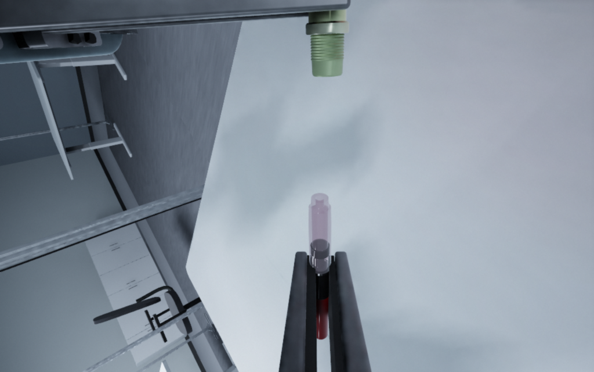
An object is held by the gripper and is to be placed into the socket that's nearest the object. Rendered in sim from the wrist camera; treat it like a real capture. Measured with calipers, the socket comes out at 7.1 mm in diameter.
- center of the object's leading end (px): (319, 197)
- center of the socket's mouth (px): (327, 75)
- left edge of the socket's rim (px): (314, 75)
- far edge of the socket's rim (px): (327, 73)
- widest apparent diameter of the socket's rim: 26 px
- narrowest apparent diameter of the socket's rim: 3 px
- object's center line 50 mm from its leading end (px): (320, 302)
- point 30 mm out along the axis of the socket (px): (327, 174)
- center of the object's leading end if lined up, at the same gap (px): (327, 188)
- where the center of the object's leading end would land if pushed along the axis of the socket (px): (318, 78)

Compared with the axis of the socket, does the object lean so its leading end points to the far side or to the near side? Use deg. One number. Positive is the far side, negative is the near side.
-6

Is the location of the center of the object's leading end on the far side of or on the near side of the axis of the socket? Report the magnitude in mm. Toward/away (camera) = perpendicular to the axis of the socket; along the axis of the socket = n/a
Unclear from this view: probably between 15.0 mm to the near side and 4.0 mm to the near side. A closer look or another angle would help.
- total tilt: 7 degrees
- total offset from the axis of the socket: 7.2 mm
